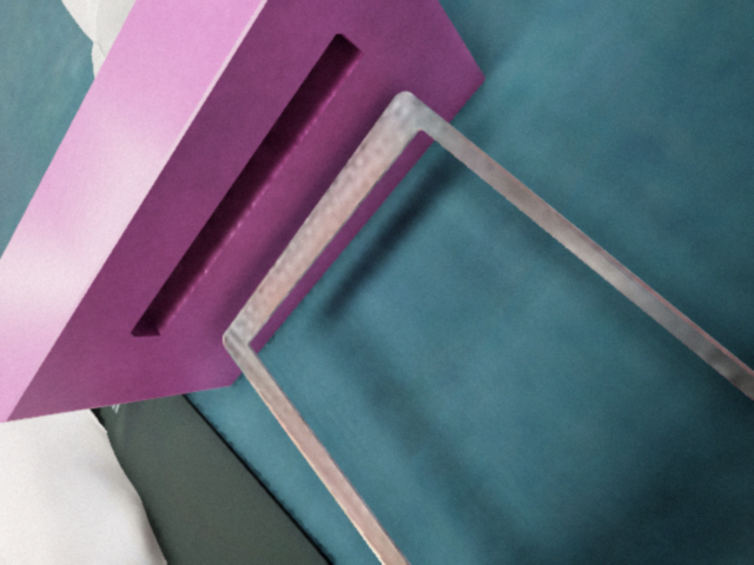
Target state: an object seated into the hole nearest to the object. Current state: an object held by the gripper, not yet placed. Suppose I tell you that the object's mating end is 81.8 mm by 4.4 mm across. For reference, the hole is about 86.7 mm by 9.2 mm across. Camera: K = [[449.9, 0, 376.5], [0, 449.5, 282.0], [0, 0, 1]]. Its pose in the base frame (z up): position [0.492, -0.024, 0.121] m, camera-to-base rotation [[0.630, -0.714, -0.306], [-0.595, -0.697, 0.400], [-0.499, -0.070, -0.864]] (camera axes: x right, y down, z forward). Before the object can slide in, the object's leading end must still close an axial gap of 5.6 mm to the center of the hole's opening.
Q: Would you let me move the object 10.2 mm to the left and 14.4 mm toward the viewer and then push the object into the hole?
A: Not yet. Tilt the object's rear end 3.8° to the left and 3.0° toward the viewer, pivoting on its leading end. Then make that move, and slide it straight in.
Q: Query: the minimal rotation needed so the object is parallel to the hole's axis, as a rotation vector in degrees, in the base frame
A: [-4, 0, -2]
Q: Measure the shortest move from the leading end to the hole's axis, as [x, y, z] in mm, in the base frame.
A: [-3.0, 0.0, 17.4]
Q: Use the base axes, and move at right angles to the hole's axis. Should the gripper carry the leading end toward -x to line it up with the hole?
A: yes
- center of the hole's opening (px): (235, 208)
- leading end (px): (304, 227)
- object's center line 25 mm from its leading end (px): (368, 294)
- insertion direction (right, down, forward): [-0.60, -0.70, 0.40]
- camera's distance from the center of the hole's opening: 10.9 cm
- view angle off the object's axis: 58.5°
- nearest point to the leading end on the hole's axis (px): (247, 223)
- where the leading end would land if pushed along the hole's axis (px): (293, 213)
